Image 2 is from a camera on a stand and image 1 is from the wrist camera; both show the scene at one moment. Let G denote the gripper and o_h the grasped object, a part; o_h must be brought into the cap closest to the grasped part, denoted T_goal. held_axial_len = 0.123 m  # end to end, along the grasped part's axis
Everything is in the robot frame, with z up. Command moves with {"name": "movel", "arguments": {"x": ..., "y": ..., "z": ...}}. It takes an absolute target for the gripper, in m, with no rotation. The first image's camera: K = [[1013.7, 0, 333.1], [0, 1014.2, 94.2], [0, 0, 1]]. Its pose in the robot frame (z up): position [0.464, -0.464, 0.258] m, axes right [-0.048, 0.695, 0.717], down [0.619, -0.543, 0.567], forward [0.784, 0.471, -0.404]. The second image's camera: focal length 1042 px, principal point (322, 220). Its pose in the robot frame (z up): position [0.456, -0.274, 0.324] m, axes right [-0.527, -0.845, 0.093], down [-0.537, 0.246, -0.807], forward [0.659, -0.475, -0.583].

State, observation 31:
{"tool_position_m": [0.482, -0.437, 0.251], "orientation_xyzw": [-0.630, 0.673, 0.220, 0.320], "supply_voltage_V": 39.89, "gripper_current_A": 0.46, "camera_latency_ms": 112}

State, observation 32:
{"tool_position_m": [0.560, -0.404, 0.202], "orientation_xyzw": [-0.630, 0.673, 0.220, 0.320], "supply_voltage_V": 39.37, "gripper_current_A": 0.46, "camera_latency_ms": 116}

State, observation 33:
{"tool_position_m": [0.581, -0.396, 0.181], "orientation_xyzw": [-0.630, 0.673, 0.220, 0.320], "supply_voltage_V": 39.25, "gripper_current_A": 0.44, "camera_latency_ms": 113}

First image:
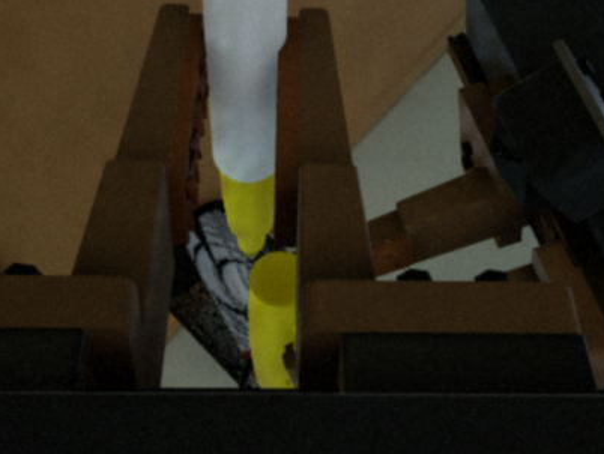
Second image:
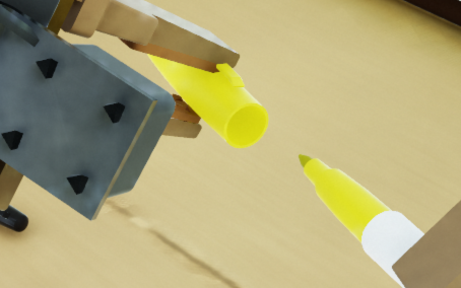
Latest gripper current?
0.44 A

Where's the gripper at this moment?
[0.581, -0.396, 0.181]

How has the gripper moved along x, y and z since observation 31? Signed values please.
[0.099, 0.041, -0.070]
